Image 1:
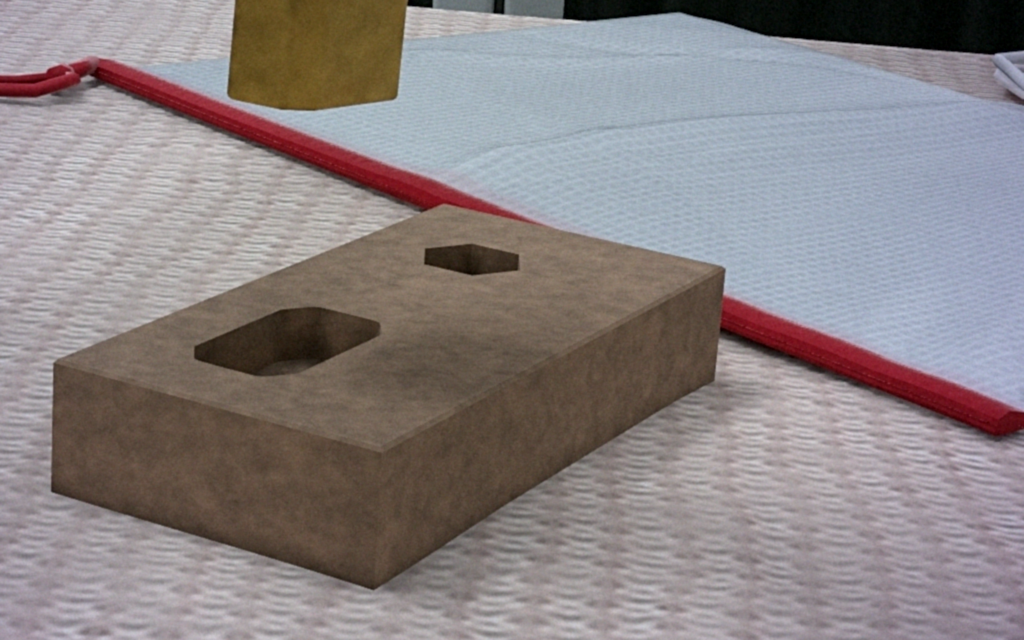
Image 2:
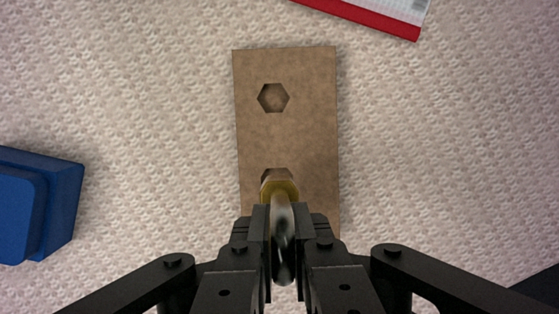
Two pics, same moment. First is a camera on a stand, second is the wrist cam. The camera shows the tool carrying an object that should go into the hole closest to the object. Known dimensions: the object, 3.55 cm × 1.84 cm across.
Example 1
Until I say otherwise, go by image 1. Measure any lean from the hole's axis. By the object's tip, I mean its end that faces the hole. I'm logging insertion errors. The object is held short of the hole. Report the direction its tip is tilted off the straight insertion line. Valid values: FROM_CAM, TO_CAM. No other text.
TO_CAM

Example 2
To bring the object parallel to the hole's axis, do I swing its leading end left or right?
Right

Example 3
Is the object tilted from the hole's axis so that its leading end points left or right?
Left

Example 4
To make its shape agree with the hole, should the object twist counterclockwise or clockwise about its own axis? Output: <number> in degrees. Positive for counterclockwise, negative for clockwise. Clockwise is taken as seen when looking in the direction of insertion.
1

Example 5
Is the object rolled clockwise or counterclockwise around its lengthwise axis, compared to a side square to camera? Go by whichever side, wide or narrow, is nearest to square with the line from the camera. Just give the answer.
Clockwise

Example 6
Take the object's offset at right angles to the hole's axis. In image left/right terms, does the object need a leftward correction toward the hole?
Yes

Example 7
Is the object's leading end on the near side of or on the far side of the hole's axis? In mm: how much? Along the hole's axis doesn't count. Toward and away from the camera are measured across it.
4.1 mm to the far side

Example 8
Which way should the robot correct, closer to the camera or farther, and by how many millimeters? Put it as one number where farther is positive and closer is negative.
-4.1 mm

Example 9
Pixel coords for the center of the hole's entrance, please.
[289, 340]

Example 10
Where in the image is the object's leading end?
[313, 97]

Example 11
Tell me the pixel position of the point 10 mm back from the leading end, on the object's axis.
[319, 40]

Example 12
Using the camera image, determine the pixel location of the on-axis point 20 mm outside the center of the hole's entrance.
[294, 231]

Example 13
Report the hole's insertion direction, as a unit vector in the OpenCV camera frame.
[-0.07, 0.95, 0.31]

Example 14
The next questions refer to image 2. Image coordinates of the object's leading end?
[278, 207]

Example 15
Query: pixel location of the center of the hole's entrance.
[277, 196]

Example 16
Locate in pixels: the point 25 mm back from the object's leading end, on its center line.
[279, 215]

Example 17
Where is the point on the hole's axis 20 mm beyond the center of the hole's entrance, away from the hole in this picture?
[278, 204]

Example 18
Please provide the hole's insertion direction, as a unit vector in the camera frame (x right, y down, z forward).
[-0.03, -0.14, 0.99]

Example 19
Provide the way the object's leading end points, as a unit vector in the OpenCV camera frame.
[-0.02, -0.04, 1.00]

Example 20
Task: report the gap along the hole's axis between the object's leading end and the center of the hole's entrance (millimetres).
42.9

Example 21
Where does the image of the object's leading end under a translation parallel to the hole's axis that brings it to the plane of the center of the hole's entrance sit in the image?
[277, 189]

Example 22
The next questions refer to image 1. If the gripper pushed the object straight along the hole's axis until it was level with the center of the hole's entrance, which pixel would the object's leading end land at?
[302, 333]

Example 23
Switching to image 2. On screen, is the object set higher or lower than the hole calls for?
higher

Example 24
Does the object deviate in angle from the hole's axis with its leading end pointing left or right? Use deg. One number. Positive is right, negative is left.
1

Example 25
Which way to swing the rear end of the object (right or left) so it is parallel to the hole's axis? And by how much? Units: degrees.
1 degree right
